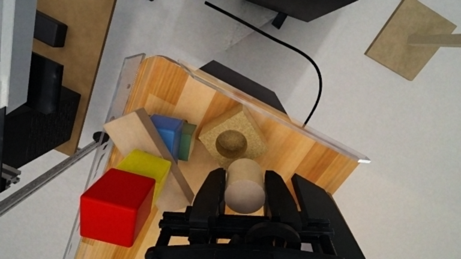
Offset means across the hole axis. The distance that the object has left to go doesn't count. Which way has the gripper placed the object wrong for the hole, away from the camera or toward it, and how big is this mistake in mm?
Away from the camera, 10 mm.

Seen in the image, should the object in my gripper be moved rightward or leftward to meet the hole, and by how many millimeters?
Leftward, 13 mm

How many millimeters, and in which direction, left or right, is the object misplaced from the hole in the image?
13 mm, right

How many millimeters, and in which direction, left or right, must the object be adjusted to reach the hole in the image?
13 mm, left
